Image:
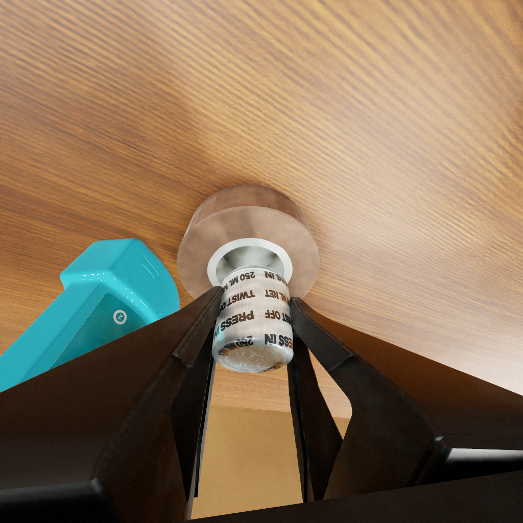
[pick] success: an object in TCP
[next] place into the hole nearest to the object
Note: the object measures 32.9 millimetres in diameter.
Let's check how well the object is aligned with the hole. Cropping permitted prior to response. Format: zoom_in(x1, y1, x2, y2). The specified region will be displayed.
zoom_in(190, 210, 380, 400)
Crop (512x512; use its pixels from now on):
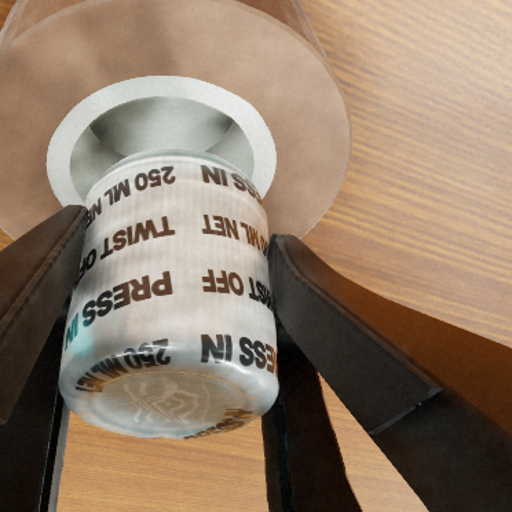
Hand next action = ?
Tilt the object's tail end 3.3 degrees to the right and 5.7 degrees toward the viewer, pivoting on its leading end. Shift the object 2.1 mm to the left and 5.3 mm toward the viewer. Then slide it straight in.
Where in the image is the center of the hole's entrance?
(162, 171)
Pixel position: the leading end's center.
(175, 203)
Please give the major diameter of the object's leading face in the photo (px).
167
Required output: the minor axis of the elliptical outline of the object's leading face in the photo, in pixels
107
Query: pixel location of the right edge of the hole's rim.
(254, 167)
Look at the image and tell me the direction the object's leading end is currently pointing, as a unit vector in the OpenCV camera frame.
[0.00, -0.70, 0.72]
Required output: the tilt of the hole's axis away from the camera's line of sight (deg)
41.6
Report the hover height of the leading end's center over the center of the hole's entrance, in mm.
3.1
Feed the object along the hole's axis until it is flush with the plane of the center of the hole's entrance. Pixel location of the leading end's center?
(174, 192)
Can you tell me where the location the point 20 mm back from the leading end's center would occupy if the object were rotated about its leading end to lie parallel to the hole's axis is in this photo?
(179, 292)
